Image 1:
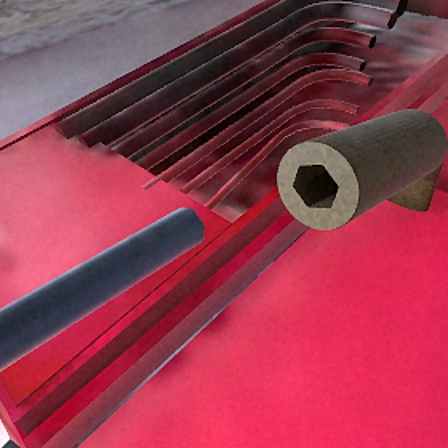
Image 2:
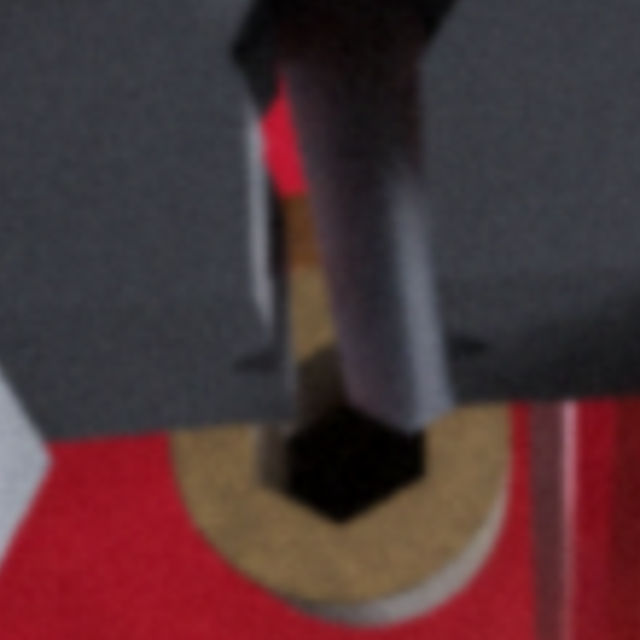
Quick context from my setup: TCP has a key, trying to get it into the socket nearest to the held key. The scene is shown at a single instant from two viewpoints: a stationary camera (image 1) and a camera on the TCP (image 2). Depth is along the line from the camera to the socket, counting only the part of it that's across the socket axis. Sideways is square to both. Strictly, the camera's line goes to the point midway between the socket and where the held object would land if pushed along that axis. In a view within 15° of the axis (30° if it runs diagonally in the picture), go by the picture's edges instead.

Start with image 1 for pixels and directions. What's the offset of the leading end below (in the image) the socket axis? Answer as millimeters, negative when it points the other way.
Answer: -2.5
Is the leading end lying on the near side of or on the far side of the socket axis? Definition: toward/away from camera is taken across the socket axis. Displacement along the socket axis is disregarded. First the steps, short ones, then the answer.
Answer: Leading end at (192, 223), socket at (314, 186)
Gap along the axis ≈ 27.6 mm
Pushed straight in, it lands at (295, 180)
Its miss has a component of 14.6 px to the far side
Scale that way ≈ 4.36 px/mm
Offset = 14.6 / 4.36 = 3.3 mm
Final answer: Far side
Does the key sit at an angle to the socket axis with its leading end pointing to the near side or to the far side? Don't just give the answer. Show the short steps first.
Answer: If it were straight, the key would be seen about 52° from end-on
It's seen about 58° from end-on
Its rear end leans 58 - 52 = 6° to the far side, so its leading end points to the near side
Final answer: Near side
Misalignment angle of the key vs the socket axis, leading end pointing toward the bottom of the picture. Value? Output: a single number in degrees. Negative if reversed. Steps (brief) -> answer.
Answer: Leading end at (192, 223)
20 mm back along its center line: (77, 293)
If it were straight, that would be at (74, 272)
The difference has a component of 20.5 px toward the bottom of the picture
At about 8.07 px/mm, that's 20.5 / 8.07 = 2.5 mm
Its rear end leans asin(2.5 / 20) = 7° that way, so its leading end points toward the top of the picture
Final answer: -7
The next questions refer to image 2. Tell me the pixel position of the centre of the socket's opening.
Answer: (339, 432)
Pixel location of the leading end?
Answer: (408, 366)
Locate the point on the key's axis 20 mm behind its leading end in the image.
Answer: (386, 240)
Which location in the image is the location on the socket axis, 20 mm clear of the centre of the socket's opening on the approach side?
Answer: (323, 402)
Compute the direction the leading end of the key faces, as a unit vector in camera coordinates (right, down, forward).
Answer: [0.02, 0.33, 0.94]
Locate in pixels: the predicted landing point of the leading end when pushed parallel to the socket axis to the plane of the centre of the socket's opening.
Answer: (419, 412)
